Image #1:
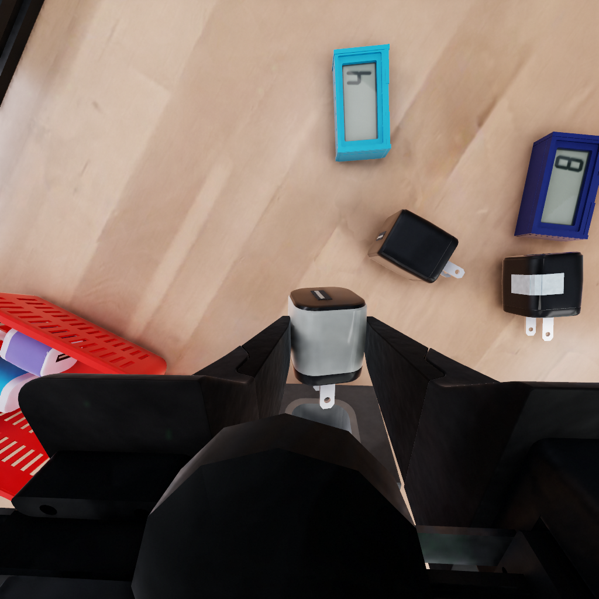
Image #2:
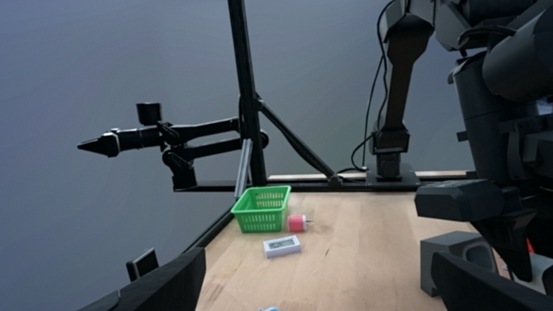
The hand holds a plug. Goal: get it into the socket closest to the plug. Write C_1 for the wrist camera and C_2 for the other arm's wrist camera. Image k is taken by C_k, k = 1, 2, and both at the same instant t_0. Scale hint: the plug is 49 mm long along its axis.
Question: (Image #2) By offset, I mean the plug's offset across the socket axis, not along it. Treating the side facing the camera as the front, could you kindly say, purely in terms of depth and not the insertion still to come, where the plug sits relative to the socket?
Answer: In front of it

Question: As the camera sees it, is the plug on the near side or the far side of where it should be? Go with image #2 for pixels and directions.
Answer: the near side

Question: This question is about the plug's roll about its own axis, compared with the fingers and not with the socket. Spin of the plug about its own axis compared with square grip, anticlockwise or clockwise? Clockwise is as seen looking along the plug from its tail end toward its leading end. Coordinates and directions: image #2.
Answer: Anticlockwise

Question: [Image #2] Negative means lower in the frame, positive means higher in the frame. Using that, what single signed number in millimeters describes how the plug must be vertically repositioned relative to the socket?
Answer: -5.1 mm

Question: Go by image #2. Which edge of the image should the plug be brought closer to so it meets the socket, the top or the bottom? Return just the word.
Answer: bottom

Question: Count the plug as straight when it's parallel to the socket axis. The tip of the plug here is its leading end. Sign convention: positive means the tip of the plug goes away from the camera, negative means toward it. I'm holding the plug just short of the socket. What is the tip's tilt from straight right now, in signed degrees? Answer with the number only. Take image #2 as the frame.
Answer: -4

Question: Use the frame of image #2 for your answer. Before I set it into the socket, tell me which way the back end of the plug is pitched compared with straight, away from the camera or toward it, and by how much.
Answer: Away from the camera by 4°

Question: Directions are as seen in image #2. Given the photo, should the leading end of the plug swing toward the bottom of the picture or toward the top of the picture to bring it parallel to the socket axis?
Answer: Down

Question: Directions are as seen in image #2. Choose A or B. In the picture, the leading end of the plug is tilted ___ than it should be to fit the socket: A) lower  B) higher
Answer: B

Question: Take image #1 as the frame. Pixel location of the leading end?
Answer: [322, 398]

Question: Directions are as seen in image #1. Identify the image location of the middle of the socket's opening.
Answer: [320, 428]

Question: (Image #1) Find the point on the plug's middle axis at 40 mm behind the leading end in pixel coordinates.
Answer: [325, 315]

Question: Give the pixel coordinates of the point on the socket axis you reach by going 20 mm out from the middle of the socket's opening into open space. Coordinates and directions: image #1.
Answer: [321, 401]

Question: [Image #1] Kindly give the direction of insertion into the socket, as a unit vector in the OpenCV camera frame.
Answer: [0.00, 0.90, 0.45]

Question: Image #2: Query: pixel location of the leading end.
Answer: [501, 261]

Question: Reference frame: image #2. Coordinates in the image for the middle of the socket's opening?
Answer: [479, 261]

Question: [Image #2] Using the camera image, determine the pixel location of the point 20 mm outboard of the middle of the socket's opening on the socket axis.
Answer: [495, 264]

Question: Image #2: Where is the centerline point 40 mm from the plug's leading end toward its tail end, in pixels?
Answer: [545, 276]

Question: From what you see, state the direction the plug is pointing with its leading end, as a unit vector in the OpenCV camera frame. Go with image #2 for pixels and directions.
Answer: [-0.23, 0.00, 0.97]

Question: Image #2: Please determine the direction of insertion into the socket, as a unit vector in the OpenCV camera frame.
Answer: [-0.20, 0.16, 0.97]

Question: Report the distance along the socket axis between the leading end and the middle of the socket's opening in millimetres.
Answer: 28.4 mm

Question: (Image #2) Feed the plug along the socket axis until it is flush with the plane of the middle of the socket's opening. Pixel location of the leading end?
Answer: [477, 256]

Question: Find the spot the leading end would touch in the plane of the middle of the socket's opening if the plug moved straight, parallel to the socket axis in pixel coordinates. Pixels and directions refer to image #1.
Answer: [320, 438]

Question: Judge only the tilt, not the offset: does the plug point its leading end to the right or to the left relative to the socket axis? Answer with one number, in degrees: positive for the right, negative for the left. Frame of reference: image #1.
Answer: 1
